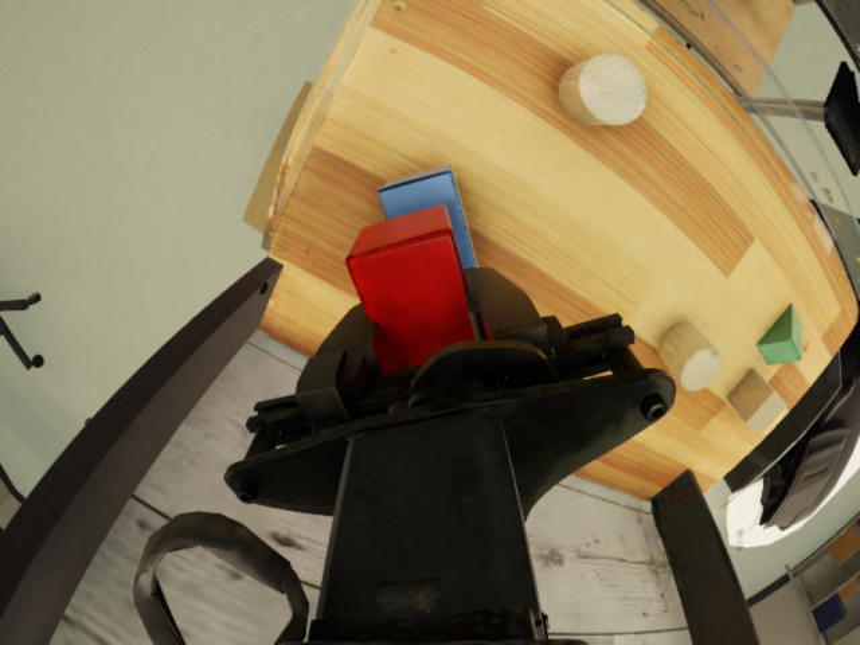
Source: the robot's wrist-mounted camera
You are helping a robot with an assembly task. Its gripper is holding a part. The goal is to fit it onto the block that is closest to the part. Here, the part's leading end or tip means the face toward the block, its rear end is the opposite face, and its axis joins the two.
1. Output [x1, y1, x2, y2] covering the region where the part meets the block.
[230, 50, 620, 440]
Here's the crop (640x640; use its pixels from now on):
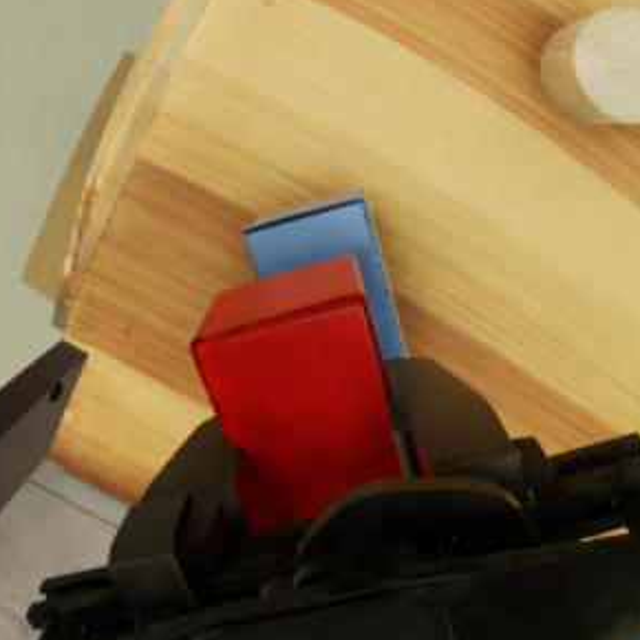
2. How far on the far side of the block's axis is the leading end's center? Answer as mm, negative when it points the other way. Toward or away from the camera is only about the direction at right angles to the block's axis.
+9.3
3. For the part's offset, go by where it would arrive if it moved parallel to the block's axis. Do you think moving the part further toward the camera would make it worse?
No
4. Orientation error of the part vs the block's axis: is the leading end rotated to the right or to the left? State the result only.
left
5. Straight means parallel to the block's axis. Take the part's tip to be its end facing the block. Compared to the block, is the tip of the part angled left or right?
Left.
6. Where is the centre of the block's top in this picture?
(337, 335)
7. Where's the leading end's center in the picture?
(324, 404)
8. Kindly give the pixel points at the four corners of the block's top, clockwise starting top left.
(239, 230), (364, 195), (424, 433), (313, 457)
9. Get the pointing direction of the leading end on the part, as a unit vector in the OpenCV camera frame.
[-0.02, -0.51, 0.86]
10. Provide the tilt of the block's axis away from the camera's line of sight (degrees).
18 deg
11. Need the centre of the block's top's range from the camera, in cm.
14.9 cm
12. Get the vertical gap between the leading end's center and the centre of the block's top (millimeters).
19.4 mm
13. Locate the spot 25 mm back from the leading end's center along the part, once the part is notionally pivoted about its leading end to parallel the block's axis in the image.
(315, 461)
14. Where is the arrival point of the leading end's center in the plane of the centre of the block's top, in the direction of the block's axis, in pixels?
(330, 371)
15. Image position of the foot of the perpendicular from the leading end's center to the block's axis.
(332, 364)
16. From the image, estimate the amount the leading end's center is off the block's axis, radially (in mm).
9.3 mm
